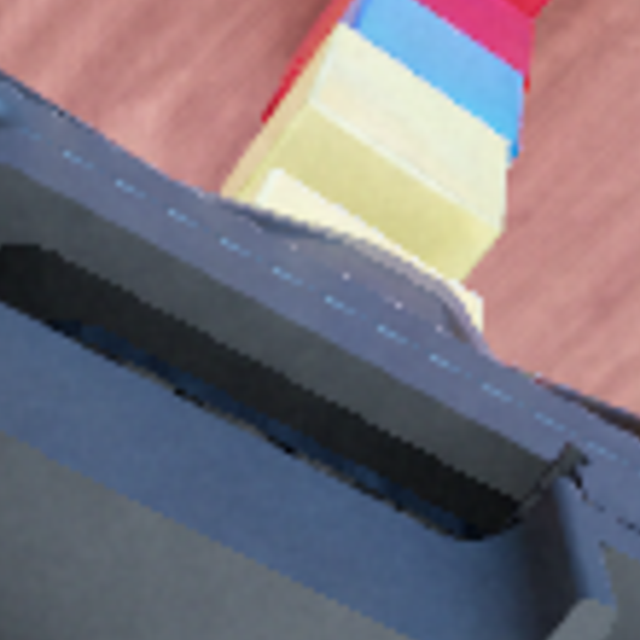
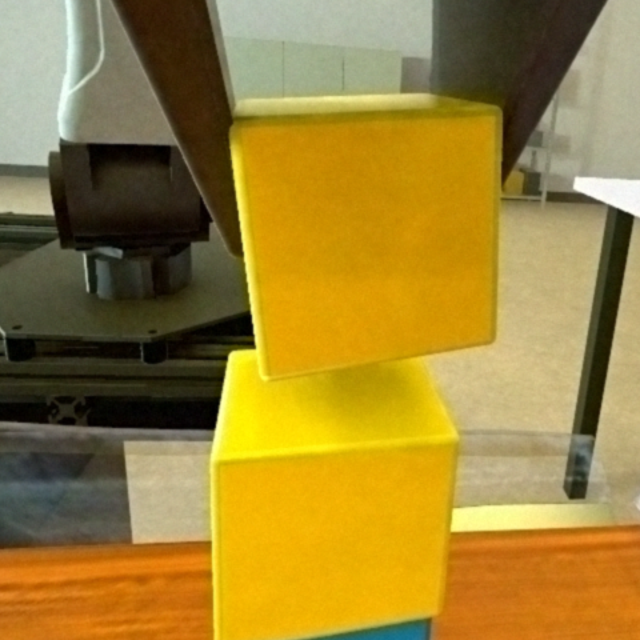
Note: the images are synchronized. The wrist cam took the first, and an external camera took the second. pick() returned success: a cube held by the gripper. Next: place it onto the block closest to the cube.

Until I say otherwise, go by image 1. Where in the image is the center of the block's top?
(337,256)
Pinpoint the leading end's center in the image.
(314,328)
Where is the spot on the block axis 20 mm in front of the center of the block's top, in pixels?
(314,333)
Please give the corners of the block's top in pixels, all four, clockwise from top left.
(307,92), (508,231), (364,405), (173,280)
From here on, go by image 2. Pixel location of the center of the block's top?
(333,387)
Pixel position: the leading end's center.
(365,313)
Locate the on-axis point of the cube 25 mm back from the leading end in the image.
(354,137)
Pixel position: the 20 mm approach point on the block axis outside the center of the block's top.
(336,253)
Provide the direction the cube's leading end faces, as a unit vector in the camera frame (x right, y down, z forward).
[0.02, 0.94, 0.33]
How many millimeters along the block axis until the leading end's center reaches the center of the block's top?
10.6 mm
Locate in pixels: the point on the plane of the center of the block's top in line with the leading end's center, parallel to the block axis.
(362,380)
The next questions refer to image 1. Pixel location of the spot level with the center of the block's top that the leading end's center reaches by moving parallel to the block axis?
(326,288)
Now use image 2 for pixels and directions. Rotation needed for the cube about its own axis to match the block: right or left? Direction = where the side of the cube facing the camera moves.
left
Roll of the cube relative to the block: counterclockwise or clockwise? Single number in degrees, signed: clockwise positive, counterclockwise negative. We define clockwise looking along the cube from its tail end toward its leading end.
-2.1
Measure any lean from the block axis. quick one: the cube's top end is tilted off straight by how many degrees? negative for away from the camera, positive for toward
+3.1°
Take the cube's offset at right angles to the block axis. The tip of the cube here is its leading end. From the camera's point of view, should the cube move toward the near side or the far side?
Toward the near side.
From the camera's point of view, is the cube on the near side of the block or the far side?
The far side.
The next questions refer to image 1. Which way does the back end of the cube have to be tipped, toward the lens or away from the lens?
Away from the lens
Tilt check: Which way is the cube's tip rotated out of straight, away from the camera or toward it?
The tip is rotated 6.2° away from the camera.
